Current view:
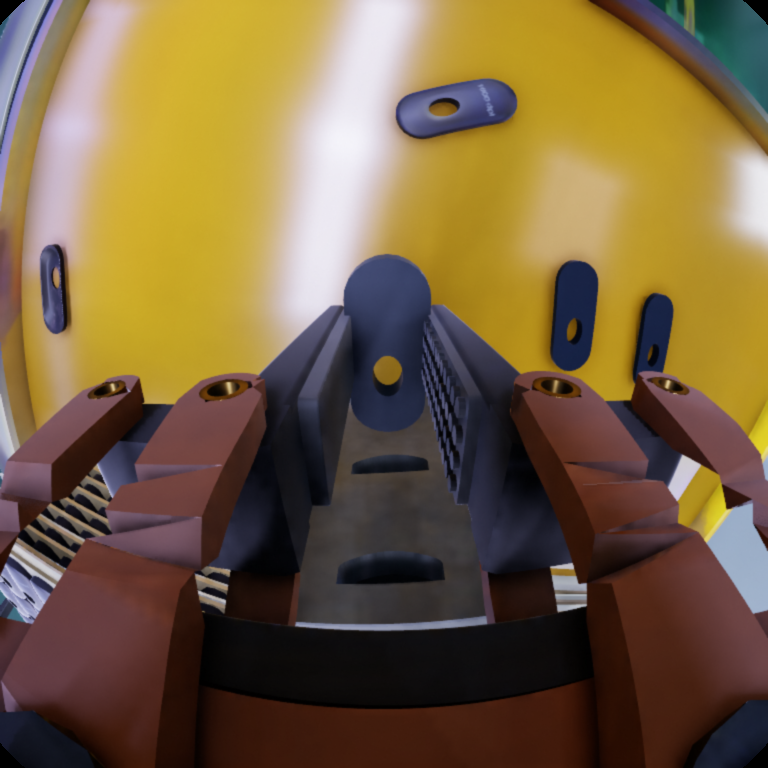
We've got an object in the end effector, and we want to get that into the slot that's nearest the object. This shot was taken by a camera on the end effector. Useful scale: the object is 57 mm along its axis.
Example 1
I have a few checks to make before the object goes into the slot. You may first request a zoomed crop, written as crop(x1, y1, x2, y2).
crop(210, 210, 550, 550)
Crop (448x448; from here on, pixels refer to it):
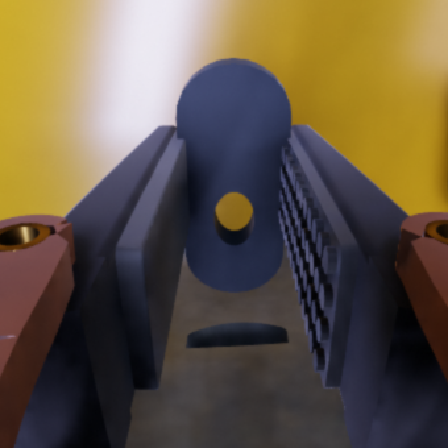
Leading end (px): (234, 284)
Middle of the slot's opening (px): (237, 333)
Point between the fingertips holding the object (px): (233, 172)
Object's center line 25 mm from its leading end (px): (234, 199)
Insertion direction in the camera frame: [0.07, 0.91, 0.40]
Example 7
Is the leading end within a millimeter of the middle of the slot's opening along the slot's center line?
No
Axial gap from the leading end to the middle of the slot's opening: 17 mm
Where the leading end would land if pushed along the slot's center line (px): (238, 337)
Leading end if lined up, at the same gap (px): (232, 281)
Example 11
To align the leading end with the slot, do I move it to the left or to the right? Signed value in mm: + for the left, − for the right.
0
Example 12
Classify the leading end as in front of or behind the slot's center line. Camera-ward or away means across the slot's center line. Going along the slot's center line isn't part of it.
In front
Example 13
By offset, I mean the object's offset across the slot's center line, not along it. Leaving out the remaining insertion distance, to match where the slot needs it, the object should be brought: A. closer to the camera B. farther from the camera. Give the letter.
B
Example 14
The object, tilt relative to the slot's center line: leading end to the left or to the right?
Left
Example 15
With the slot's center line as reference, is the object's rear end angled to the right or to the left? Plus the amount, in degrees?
3° right
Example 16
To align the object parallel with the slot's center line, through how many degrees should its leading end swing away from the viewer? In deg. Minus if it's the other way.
-10
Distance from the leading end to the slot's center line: 2 mm
